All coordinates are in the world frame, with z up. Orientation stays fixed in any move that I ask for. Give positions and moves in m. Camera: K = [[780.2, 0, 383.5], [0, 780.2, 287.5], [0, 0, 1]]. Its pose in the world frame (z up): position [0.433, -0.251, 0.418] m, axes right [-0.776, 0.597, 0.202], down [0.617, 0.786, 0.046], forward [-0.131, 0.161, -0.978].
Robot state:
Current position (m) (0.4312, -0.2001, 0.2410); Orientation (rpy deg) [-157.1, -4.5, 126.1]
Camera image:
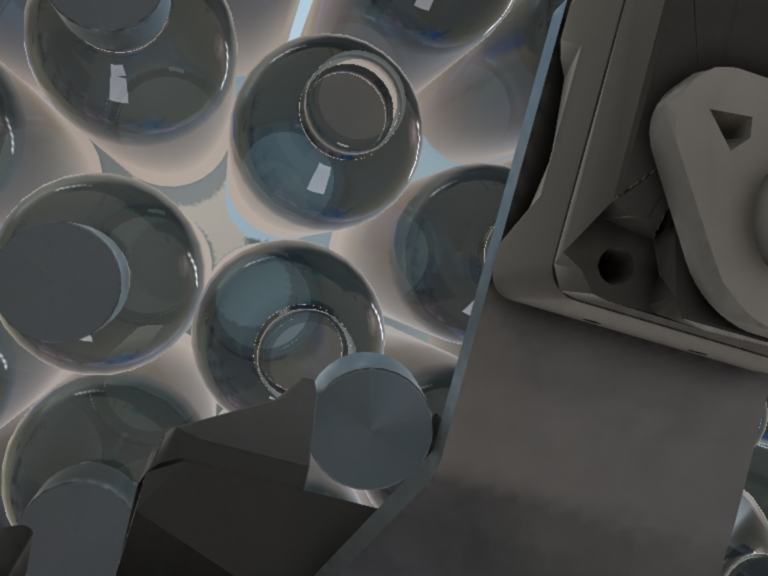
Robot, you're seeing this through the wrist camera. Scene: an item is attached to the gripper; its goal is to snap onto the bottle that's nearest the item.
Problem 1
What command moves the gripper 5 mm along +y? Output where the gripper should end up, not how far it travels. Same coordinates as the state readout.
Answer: (0.4312, -0.1951, 0.2410)
